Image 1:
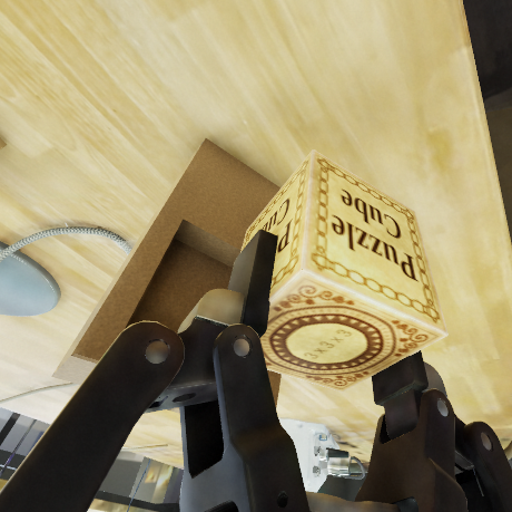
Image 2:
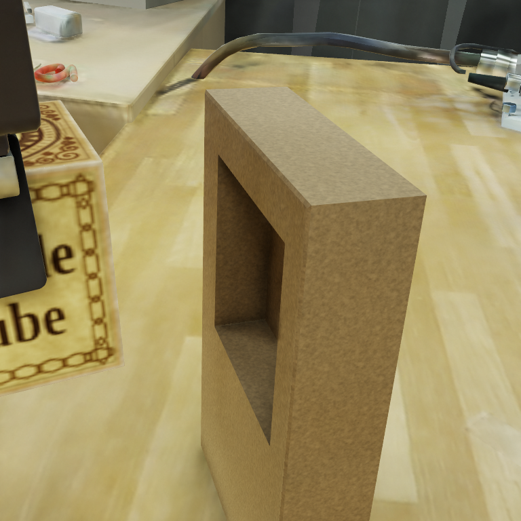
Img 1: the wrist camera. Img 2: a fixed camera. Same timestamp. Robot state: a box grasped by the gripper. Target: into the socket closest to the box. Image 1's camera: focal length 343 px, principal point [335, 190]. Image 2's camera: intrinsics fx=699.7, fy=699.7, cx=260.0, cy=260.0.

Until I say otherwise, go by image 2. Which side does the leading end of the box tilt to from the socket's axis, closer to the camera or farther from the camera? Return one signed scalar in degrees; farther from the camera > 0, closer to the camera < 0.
+4
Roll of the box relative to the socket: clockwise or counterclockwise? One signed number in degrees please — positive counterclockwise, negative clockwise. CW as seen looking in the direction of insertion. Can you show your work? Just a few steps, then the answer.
Across its leading end, its midline runs from [79, 126] to [102, 315]
Matched to the socket, that would run from [79, 126] to [101, 314]
So it's rolled about 1° counterclockwise
Answer: +1
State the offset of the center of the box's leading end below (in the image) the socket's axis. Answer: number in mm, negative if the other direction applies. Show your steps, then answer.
Leading end at [91, 227], socket at [242, 293]
Gap along the axis ≈ 39.6 mm
Pushed straight in, it lands at [224, 215]
Its miss has a component of 79.3 px up in the image
Scale that way ≈ 3.36 px/mm
Offset = 79.3 / 3.36 = 23.6 mm
Answer: -23.6
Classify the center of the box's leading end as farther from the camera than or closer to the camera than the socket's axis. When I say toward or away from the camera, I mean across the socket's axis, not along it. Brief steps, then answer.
Image 2: leading end at [91, 227], socket at [242, 293]
Image 1: leading end at [290, 304], socket at [214, 291]
Let g be the gap along the axis, d the offset away from image 2's camera, and s the offset downward in image 2
s ≈ -23.6 mm
In image 2 it looks 40.9 mm out along the axis: 0.96 g + 0.26 d + 0.02 s = 40.9
In image 1 it looks 21.0 mm out along the axis: 0.58 g + 0.69 d + 0.43 s = 21.0
Solving: g = 40.0 mm, d = 11.5 mm
Answer: Farther
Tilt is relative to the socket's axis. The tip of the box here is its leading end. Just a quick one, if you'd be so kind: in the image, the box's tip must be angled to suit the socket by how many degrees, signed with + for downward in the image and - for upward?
+5°
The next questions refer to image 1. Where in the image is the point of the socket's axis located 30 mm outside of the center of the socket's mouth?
[245, 265]
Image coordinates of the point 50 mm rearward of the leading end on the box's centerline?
[360, 244]
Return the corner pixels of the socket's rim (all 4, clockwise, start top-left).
[183, 218], [272, 267], [249, 374], [124, 328]
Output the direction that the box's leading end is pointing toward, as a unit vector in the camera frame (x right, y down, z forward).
[-0.59, 0.62, 0.51]
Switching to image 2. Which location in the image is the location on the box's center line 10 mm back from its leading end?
[56, 233]
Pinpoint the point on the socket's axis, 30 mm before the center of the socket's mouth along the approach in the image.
[138, 306]
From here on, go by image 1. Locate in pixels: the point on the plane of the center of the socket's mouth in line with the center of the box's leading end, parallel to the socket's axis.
[243, 334]
